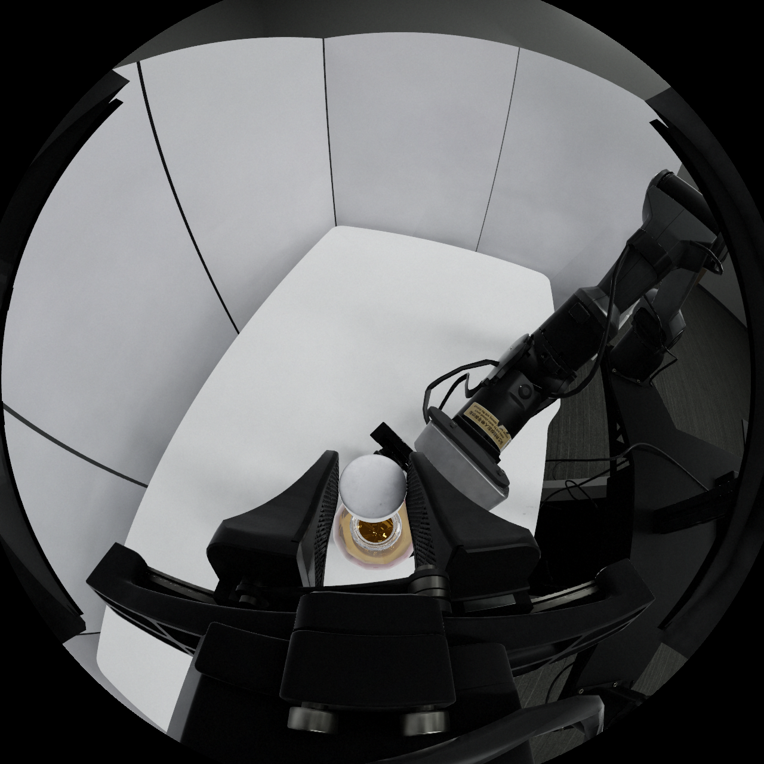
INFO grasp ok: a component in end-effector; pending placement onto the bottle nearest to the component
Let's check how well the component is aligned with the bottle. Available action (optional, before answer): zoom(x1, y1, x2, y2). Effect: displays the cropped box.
zoom(290, 390, 470, 570)
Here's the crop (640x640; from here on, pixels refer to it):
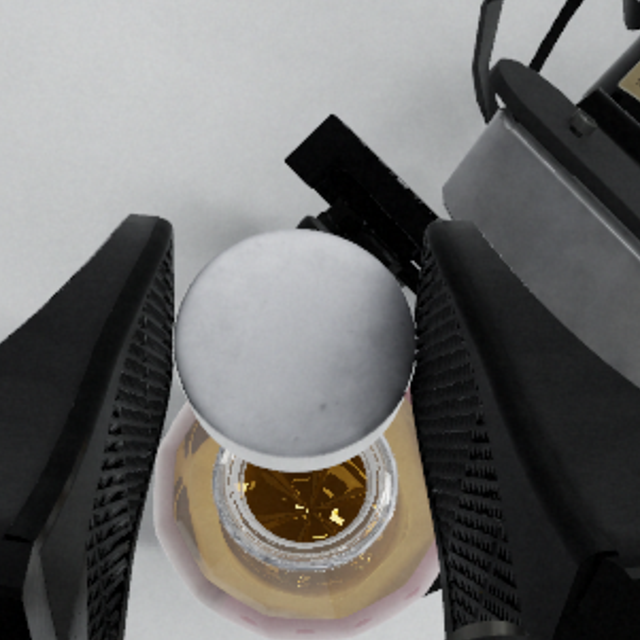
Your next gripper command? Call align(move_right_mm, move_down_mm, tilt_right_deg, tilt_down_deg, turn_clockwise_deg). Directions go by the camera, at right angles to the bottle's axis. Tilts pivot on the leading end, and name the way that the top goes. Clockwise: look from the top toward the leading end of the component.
align(0.8, 14.8, -1, 5, 0)
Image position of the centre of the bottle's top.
(302, 479)
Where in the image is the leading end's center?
(295, 362)
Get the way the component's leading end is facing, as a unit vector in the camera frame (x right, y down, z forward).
[-0.02, 0.60, 0.80]
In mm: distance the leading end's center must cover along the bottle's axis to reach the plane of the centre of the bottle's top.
Hard to tell from nearly end-on: probably 11 to 28 mm. A side view would help.
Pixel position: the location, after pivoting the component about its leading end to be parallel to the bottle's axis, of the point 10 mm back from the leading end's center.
(293, 349)
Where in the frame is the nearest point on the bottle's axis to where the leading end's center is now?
(300, 471)
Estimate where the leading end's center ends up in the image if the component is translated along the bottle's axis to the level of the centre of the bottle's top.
(297, 385)
